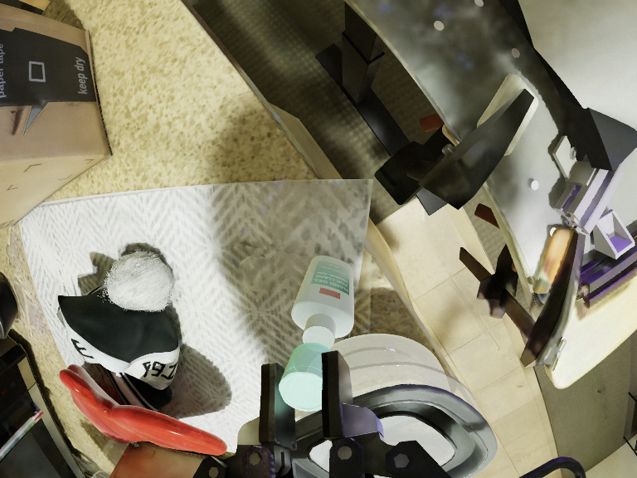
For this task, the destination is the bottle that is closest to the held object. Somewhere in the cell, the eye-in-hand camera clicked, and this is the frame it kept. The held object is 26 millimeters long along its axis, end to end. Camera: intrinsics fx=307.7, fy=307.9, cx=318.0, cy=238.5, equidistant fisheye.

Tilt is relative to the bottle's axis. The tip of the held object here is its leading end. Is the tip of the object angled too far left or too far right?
Too far right

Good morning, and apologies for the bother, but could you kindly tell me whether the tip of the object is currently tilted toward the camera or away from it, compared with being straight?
Away
